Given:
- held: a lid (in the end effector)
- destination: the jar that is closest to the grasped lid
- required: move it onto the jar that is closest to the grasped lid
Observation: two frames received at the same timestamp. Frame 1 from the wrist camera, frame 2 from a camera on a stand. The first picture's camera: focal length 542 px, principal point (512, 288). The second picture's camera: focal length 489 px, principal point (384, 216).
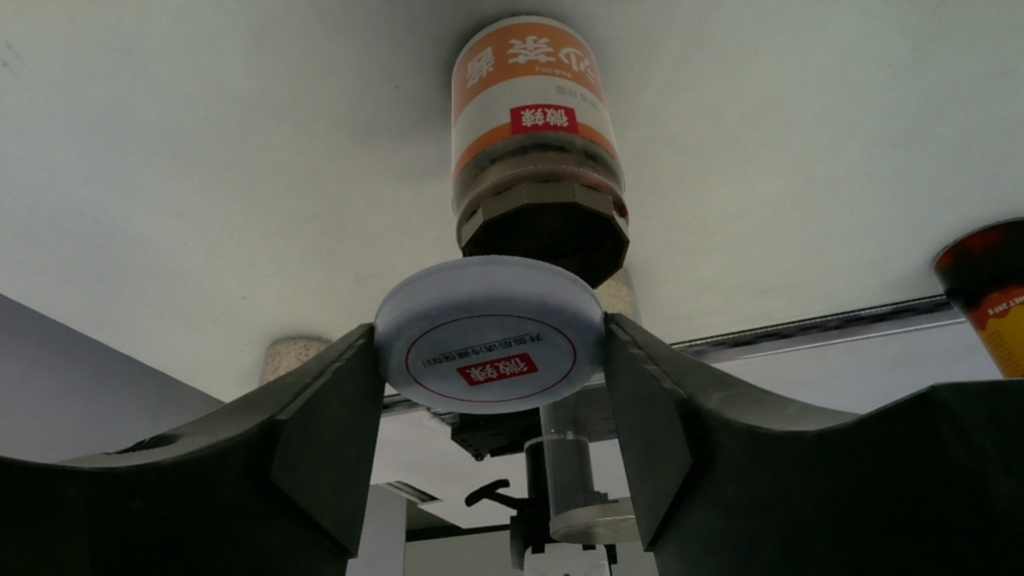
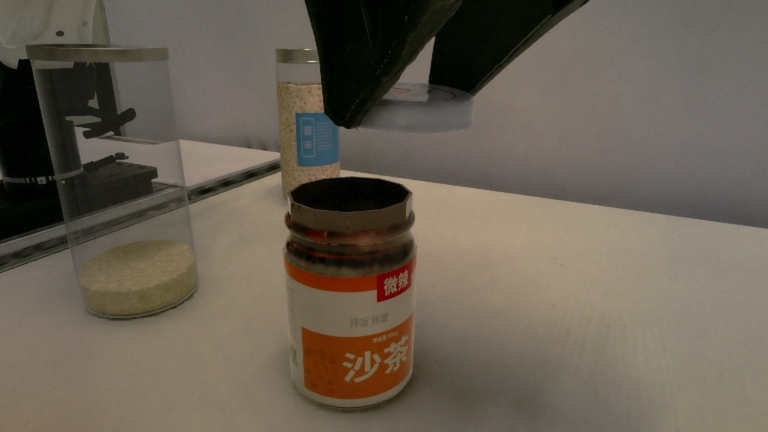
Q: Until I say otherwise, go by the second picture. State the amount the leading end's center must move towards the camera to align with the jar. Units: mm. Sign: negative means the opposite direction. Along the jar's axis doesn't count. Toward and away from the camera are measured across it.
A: +4.8
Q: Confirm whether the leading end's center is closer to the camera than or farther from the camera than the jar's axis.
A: Farther
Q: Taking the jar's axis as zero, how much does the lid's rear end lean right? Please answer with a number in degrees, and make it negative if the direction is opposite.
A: +3.1
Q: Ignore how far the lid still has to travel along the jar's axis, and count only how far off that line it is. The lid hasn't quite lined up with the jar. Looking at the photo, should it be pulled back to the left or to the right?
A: It should be pulled back to the left.
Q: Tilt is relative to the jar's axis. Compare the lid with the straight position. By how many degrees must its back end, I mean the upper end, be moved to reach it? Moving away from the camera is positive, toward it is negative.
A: +2.8°
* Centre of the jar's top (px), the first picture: (544, 258)
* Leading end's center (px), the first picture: (490, 329)
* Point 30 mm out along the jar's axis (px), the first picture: (553, 338)
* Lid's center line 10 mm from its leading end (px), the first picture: (491, 360)
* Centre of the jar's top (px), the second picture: (350, 192)
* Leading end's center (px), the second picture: (400, 116)
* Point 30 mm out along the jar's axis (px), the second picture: (349, 125)
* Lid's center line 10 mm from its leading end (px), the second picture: (402, 93)
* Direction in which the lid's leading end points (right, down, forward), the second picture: [-0.07, 0.92, 0.38]
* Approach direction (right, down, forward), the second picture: [-0.01, 0.94, 0.34]
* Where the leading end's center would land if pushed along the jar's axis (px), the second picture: (398, 189)
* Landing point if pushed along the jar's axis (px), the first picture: (486, 237)
